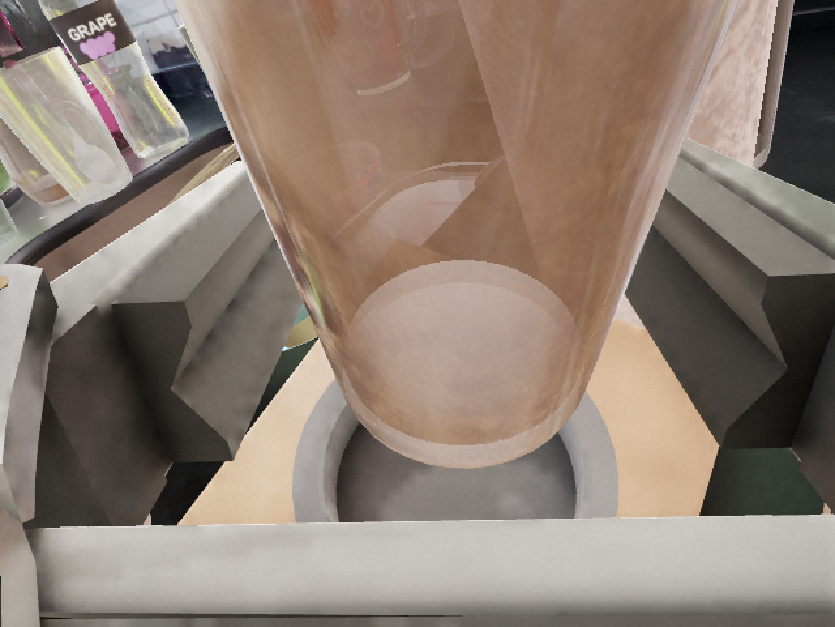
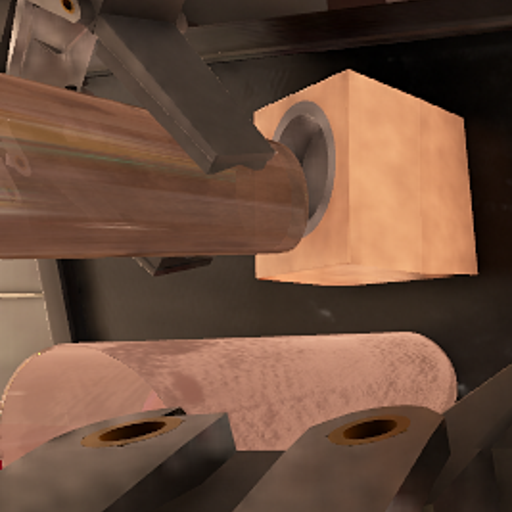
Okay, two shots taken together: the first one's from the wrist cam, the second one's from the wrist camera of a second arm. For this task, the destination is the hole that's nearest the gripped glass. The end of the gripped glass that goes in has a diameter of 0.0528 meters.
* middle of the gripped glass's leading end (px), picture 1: (461, 360)
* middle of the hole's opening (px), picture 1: (450, 461)
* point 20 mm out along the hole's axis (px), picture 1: (445, 421)
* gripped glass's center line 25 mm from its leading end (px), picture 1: (459, 275)
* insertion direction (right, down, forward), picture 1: [0.10, 0.57, 0.81]
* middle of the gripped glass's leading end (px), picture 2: (280, 198)
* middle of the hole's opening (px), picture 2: (298, 170)
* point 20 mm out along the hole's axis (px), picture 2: (248, 157)
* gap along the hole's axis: 10.4 mm
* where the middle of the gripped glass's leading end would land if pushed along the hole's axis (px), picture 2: (305, 203)
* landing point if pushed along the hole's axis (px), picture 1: (462, 383)
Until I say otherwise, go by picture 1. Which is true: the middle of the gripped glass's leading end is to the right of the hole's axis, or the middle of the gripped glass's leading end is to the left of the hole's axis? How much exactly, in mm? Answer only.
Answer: right, 4.2 mm
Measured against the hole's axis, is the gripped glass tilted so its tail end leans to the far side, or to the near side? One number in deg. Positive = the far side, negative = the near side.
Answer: 7
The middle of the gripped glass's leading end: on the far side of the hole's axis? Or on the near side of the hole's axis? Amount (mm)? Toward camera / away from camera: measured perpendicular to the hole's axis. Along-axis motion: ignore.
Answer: far side, 17.9 mm
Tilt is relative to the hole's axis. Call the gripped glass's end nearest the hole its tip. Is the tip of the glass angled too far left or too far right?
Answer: Too far left
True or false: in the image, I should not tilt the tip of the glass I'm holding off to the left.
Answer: True
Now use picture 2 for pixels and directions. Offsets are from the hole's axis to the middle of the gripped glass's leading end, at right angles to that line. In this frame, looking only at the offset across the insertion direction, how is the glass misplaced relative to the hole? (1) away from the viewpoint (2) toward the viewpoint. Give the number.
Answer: 2
